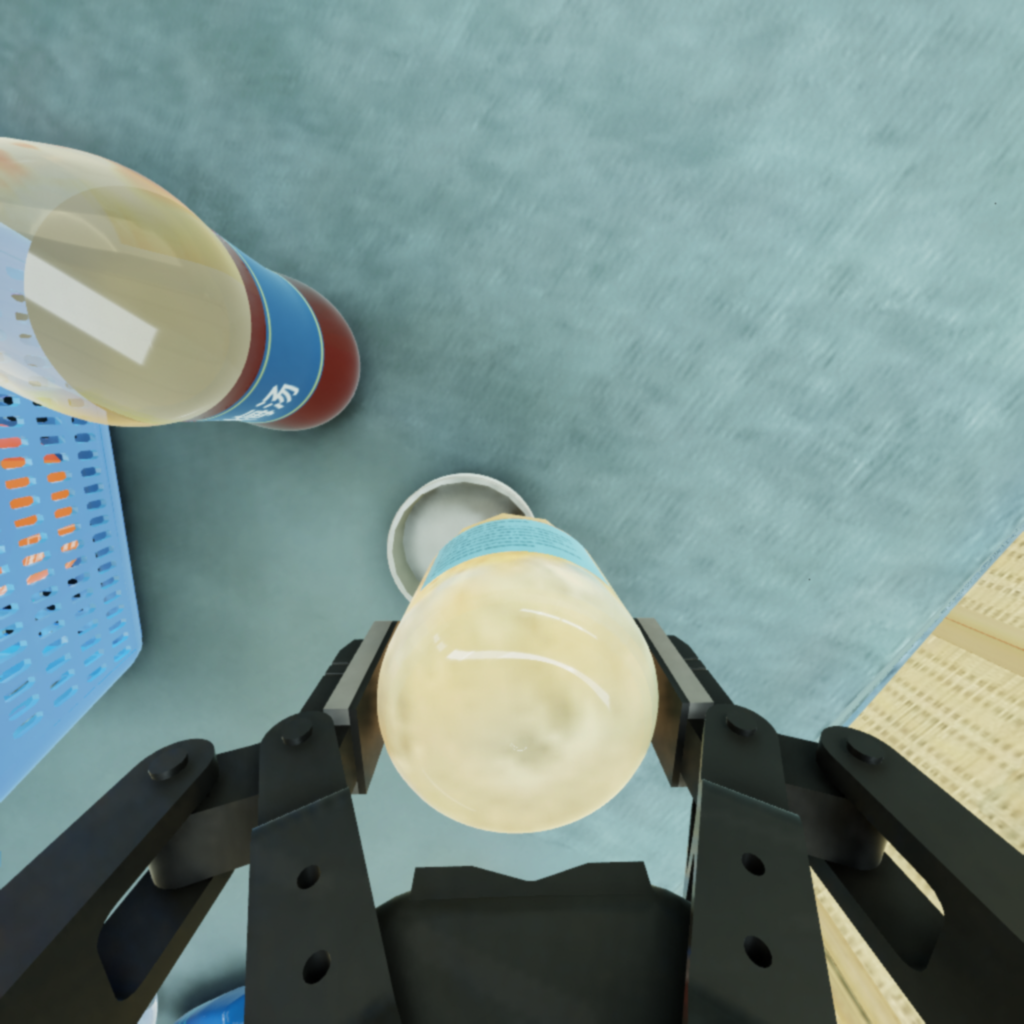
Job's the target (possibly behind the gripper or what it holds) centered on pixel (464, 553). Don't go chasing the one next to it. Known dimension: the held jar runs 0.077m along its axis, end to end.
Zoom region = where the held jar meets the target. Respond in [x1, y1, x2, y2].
[270, 390, 720, 840]
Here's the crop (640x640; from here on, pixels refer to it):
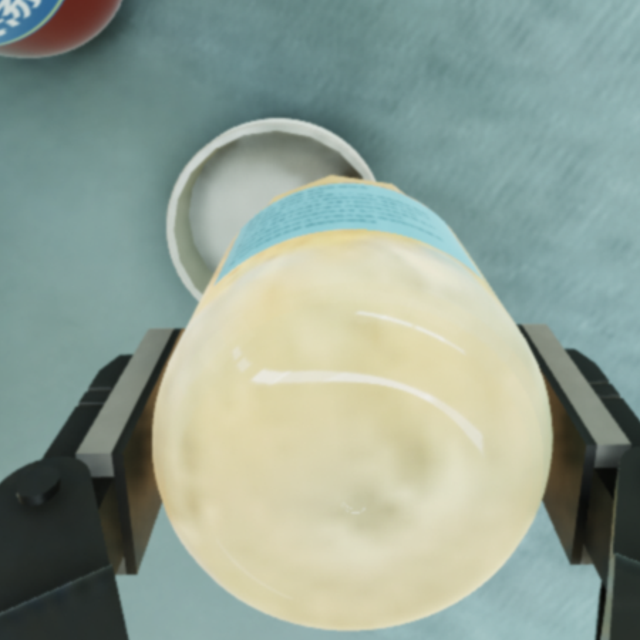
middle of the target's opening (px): [276, 232]
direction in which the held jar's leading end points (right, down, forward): [-0.02, -0.21, 0.98]
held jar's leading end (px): [344, 285]
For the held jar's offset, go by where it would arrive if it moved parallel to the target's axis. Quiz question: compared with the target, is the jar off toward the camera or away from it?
Away from it
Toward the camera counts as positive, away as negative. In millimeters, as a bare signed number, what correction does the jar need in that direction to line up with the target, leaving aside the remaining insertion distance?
5.2
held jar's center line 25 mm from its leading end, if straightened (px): [346, 328]
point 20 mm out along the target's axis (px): [269, 253]
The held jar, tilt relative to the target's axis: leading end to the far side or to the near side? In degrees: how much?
0°
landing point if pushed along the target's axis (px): [342, 255]
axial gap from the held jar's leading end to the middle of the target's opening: 24.4 mm
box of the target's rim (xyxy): [174, 131, 378, 326]
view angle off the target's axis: 18°
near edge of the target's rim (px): [287, 131]
